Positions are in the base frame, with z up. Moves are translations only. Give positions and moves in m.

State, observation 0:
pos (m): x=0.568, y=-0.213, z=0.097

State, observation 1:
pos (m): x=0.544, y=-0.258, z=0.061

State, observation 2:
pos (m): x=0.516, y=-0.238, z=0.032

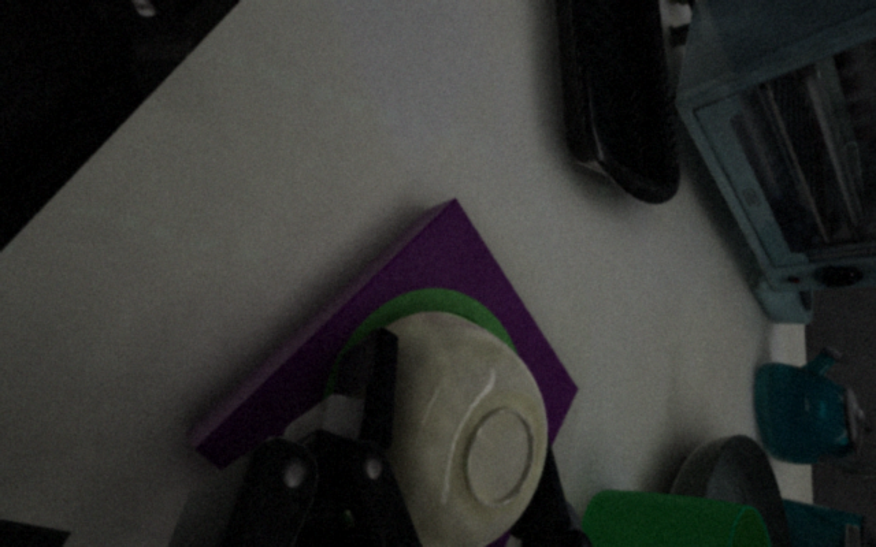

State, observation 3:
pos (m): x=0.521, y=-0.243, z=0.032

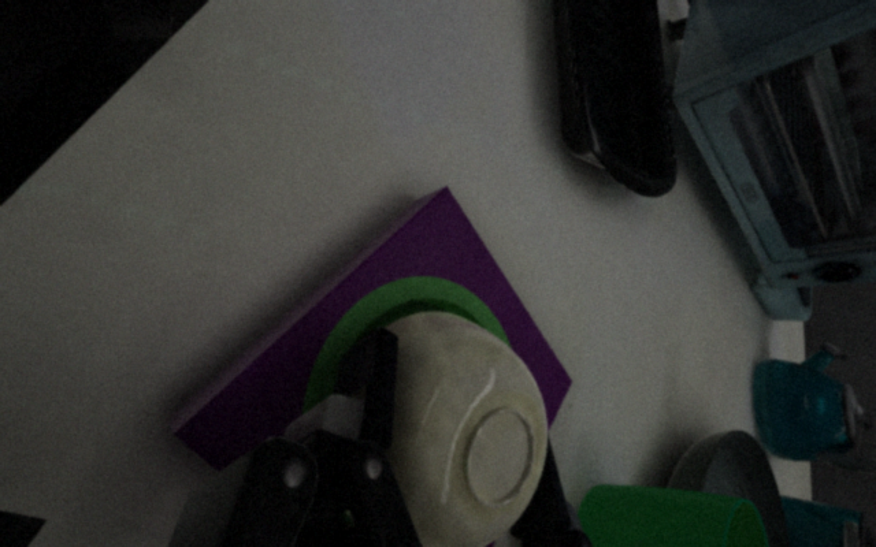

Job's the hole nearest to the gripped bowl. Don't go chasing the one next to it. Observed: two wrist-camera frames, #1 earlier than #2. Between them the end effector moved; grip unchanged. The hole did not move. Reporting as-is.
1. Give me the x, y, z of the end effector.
x=0.521, y=-0.243, z=0.032

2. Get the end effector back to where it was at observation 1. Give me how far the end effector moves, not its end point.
x=0.023, y=-0.015, z=0.029

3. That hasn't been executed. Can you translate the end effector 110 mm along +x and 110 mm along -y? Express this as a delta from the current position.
x=0.110, y=-0.110, z=0.000
